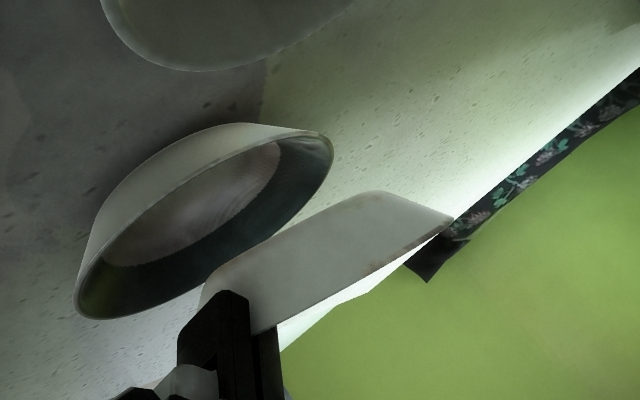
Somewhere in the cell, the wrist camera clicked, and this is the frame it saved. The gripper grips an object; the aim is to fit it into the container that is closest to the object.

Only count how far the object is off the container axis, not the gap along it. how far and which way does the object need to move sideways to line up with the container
18.9 mm left
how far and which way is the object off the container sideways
18.9 mm right
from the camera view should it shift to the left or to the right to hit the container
to the left
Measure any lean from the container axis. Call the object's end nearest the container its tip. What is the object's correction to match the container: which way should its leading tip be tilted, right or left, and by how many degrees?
Left, 7 degrees
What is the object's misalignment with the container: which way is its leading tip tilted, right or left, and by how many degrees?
Right, 7 degrees
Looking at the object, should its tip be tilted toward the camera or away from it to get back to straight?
away
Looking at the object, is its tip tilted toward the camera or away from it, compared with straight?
toward
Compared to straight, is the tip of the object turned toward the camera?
Yes
